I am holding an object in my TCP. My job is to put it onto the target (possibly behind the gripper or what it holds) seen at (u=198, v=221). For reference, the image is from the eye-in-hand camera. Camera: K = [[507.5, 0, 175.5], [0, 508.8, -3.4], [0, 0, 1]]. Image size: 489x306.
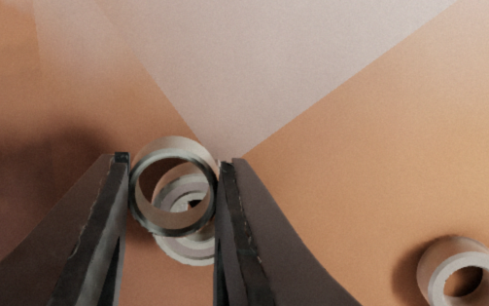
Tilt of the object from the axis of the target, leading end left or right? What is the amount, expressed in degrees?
right, 1 degree
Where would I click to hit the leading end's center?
(174, 177)
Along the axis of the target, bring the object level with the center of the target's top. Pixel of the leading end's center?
(175, 156)
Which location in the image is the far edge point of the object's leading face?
(174, 219)
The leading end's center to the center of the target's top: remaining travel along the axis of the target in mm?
9.3 mm
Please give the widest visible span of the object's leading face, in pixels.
89 px
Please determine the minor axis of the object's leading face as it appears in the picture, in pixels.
84 px
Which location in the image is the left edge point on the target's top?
(148, 221)
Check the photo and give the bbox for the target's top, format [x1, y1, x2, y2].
[149, 175, 247, 267]
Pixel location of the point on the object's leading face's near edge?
(174, 134)
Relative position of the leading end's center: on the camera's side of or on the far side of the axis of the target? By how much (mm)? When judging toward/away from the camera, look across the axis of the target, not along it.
camera's side, 14.8 mm
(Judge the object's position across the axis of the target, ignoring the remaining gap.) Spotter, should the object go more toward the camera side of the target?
No
